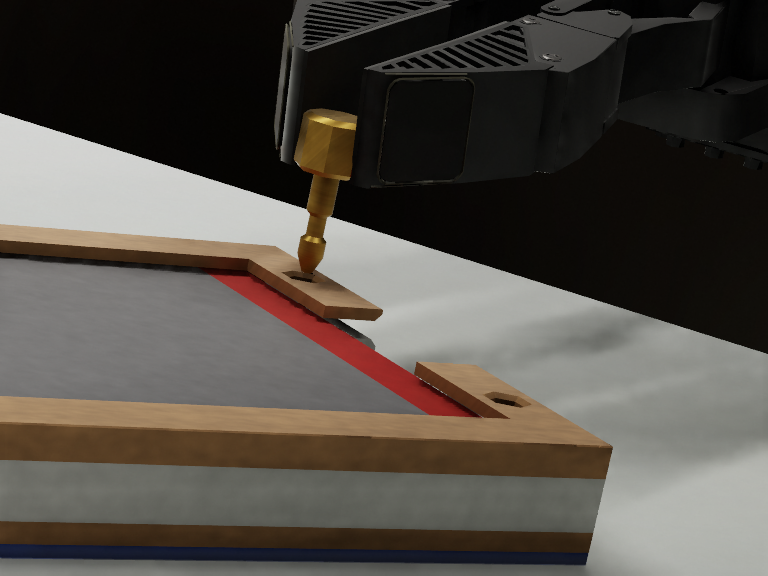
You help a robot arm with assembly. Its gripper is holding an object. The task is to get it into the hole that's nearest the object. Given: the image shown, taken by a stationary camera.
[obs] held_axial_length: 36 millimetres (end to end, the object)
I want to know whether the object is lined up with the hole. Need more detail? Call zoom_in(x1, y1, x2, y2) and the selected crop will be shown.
zoom_in(190, 110, 410, 330)
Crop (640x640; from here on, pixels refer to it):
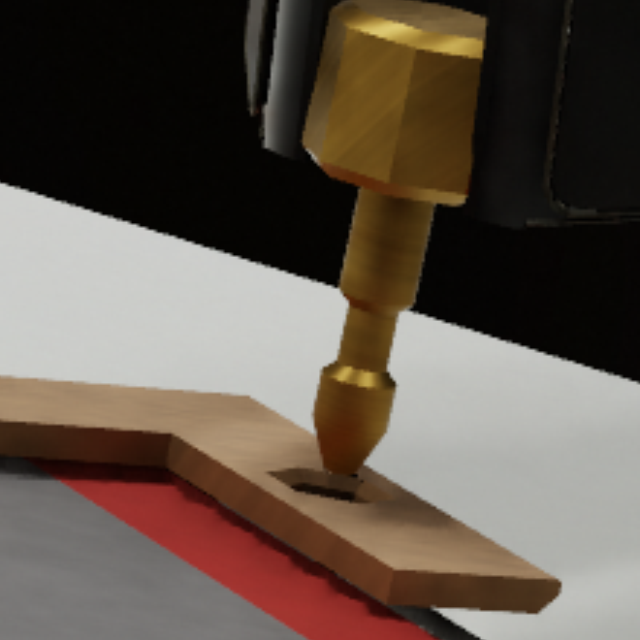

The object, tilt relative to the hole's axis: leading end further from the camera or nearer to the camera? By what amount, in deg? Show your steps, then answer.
Leading end at x=339, y=472
30 mm back along its center line: x=417, y=99
If it were straight, that would be at x=415, y=98
The difference has a component of 0.7 px nearer to the camera
At about 2.17 px/mm, that's 0.7 / 2.17 = 0.3 mm
Its rear end leans asin(0.3 / 30) = 1° that way, so its leading end points further from the camera
=> 1° further

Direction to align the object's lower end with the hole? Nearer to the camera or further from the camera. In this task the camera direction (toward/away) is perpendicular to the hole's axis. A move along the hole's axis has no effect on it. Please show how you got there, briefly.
Leading end at x=339, y=472, hole at x=330, y=485
Gap along the axis ≈ 2.2 mm
Pushed straight in, it lands at x=333, y=499
Its miss has a component of 13.2 px nearer to the camera
Scale that way ≈ 2.75 px/mm
Offset = 13.2 / 2.75 = 4.8 mm
=> further
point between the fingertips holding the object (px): x=412, y=18
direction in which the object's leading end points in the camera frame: [-0.21, 0.95, 0.22]
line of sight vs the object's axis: 77°
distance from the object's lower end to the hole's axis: 4.8 mm
